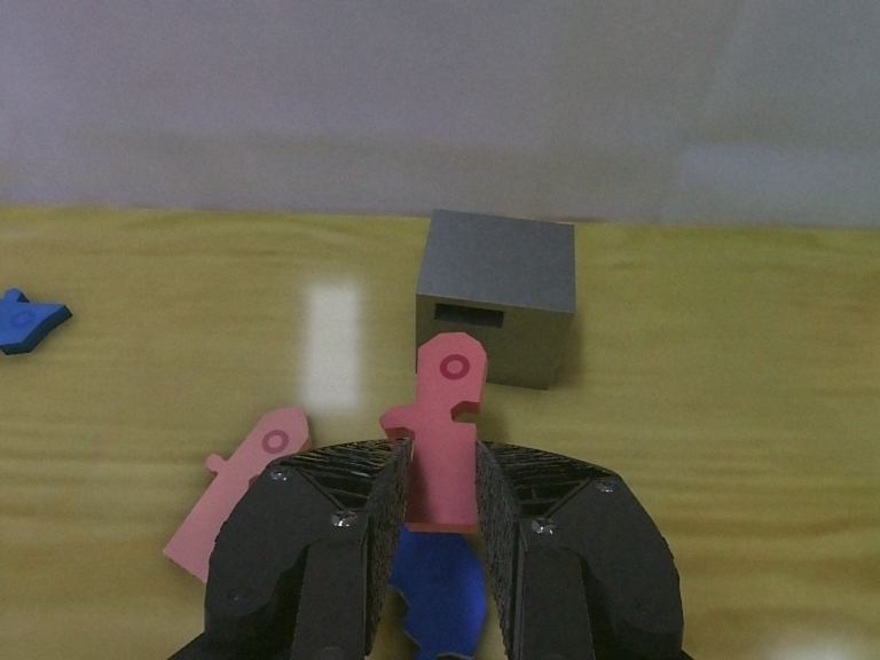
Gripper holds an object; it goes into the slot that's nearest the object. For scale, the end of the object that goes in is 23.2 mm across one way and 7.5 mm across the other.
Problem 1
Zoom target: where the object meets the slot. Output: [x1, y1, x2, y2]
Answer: [210, 120, 630, 540]
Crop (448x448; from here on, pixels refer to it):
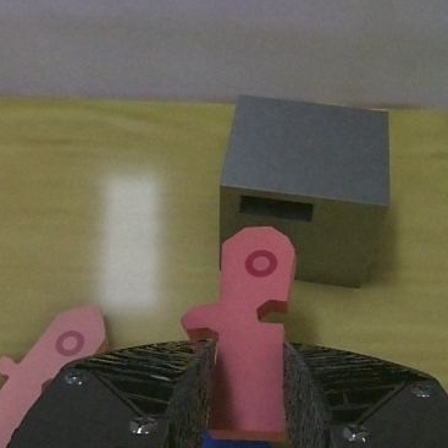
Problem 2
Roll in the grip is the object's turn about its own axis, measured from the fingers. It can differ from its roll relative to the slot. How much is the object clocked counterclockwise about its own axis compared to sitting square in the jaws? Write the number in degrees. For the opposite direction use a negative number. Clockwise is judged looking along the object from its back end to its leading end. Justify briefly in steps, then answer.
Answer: Across its leading end, its midline runs from [242, 233] to [277, 232]
Square in the fingers, that would run from [242, 231] to [277, 234]
So it's rolled about 8° counterclockwise
Final answer: 8
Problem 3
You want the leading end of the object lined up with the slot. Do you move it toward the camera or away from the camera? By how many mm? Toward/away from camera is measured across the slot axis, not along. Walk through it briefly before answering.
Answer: Leading end at [260, 233], slot at [276, 208]
Gap along the axis ≈ 13.4 mm
Pushed straight in, it lands at [264, 201]
Its miss has a component of 5.3 px toward the camera
Scale that way ≈ 1.87 px/mm
Offset = 5.3 / 1.87 = 2.8 mm
Final answer: away, 2.8 mm
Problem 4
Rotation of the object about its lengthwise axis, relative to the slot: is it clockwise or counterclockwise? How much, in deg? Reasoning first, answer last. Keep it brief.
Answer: Across its leading end, its midline runs from [242, 233] to [277, 232]
Matched to the slot, that would run from [242, 231] to [277, 234]
So it's rolled about 9° counterclockwise
Final answer: counterclockwise, 9°
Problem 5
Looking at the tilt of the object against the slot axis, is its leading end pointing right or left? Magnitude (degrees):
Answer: left, 3°
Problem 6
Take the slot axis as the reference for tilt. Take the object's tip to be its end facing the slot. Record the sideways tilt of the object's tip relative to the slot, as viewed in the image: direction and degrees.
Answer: Left, 3°
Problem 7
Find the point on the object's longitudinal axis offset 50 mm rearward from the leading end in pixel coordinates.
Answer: [249, 378]
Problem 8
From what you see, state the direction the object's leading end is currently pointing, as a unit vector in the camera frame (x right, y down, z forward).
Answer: [0.07, -0.79, 0.60]
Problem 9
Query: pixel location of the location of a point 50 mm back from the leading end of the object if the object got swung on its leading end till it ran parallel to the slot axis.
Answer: [238, 377]
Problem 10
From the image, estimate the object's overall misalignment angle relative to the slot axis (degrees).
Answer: 3°
